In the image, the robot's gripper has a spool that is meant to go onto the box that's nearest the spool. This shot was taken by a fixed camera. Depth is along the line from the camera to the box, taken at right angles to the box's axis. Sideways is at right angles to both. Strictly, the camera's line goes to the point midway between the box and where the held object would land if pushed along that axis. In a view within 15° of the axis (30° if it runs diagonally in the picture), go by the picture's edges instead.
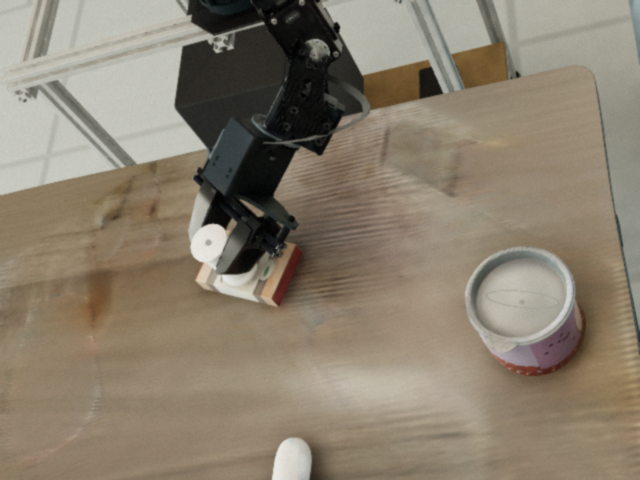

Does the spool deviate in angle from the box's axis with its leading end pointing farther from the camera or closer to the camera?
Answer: Farther
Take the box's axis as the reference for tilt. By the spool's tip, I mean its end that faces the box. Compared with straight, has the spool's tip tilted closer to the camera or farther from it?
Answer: Farther from the camera.
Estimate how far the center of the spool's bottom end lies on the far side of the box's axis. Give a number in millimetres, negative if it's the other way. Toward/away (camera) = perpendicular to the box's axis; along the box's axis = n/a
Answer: -5
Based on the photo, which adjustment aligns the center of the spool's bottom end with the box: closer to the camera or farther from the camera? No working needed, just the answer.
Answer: Farther
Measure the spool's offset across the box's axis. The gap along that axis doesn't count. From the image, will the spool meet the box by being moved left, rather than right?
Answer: No
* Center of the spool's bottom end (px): (239, 267)
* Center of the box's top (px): (244, 262)
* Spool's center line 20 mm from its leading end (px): (227, 257)
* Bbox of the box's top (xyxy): [193, 228, 295, 298]
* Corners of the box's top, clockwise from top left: (219, 228), (295, 243), (271, 298), (193, 280)
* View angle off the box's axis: 40 degrees
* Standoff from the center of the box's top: 5 mm
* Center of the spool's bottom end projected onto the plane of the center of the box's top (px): (242, 270)
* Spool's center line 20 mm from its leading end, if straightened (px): (228, 255)
